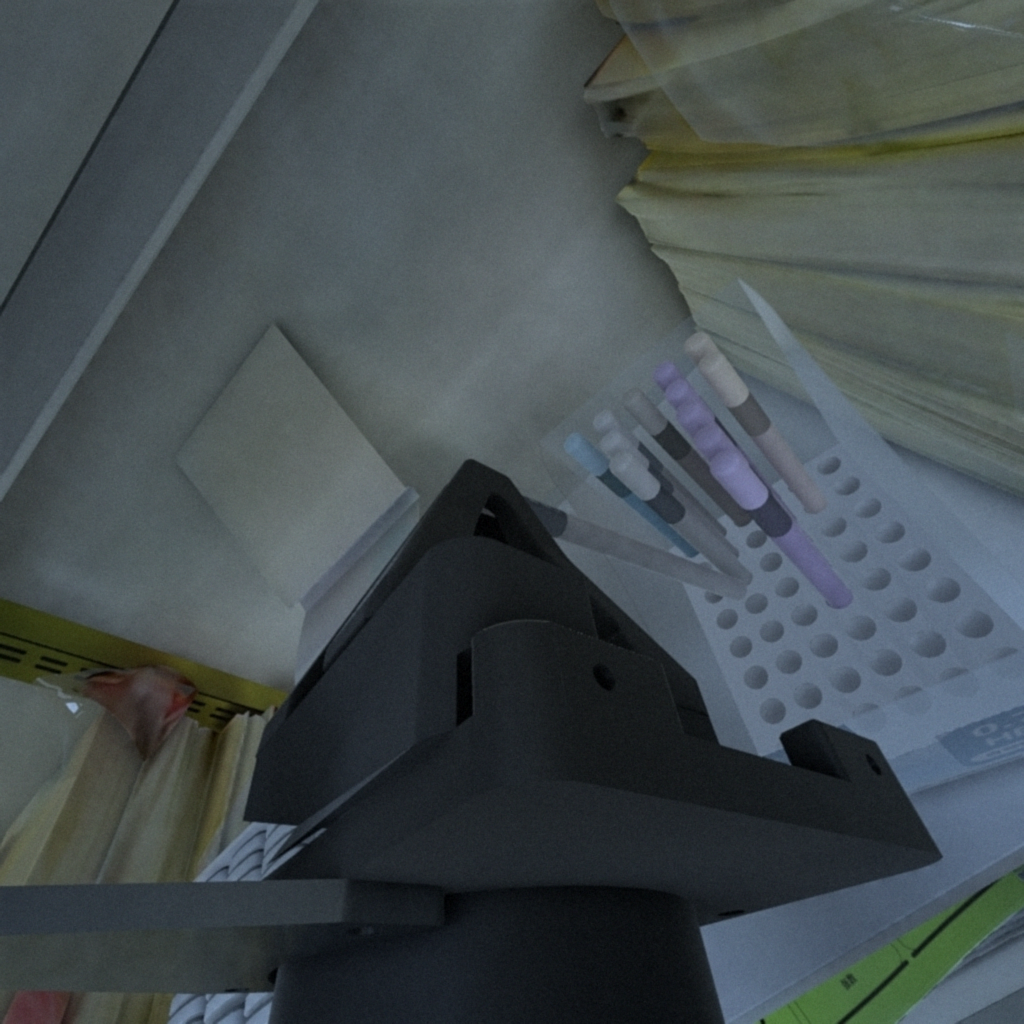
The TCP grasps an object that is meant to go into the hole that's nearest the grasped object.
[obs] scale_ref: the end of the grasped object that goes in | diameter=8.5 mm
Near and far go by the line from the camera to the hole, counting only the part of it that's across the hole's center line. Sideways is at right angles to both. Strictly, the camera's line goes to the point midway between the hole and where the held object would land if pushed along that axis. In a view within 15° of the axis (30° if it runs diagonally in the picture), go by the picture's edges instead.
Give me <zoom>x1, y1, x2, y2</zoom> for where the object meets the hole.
<zoom>680, 490, 800, 610</zoom>
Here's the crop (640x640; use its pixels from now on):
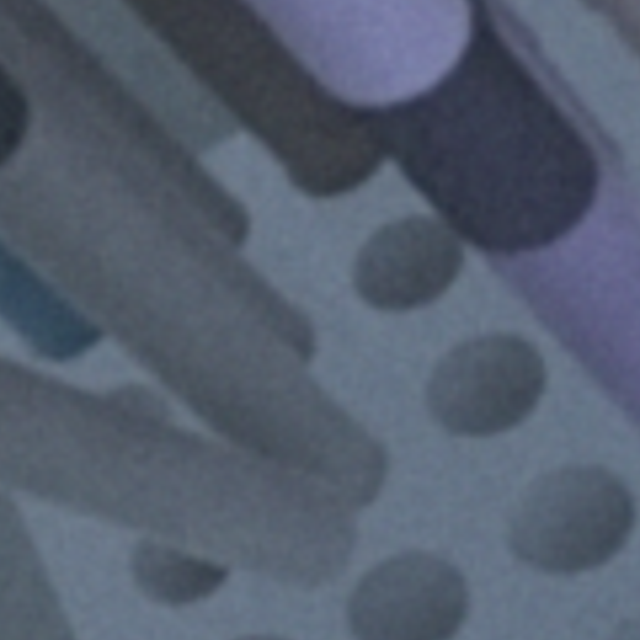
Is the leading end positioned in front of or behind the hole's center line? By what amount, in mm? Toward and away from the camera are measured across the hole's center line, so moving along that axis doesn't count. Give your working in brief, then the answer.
Leading end at (314, 538), hole at (403, 603)
Gap along the axis ≈ 10.8 mm
Pushed straight in, it lands at (376, 593)
Its miss has a component of 26.0 px away from the viewer
Scale that way ≈ 11.83 px/mm
Offset = 26.0 / 11.83 = 2.2 mm
Answer: Behind, 2.2 mm
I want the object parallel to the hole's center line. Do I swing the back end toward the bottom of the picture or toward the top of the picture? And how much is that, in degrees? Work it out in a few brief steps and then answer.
Leading end at (314, 538)
30 mm back along its center line: (74, 449)
If it were straight, that would be at (123, 366)
The difference has a component of 94.0 px toward the bottom of the picture
At about 14.3 px/mm, that's 94.0 / 14.3 = 6.6 mm
Its back end leans asin(6.6 / 30) = 13° that way, so its leading end points toward the top of the picture
Answer: Up, 13 degrees
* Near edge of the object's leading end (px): (353, 573)
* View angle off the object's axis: 33 degrees
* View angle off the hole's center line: 32 degrees
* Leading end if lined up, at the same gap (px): (342, 547)
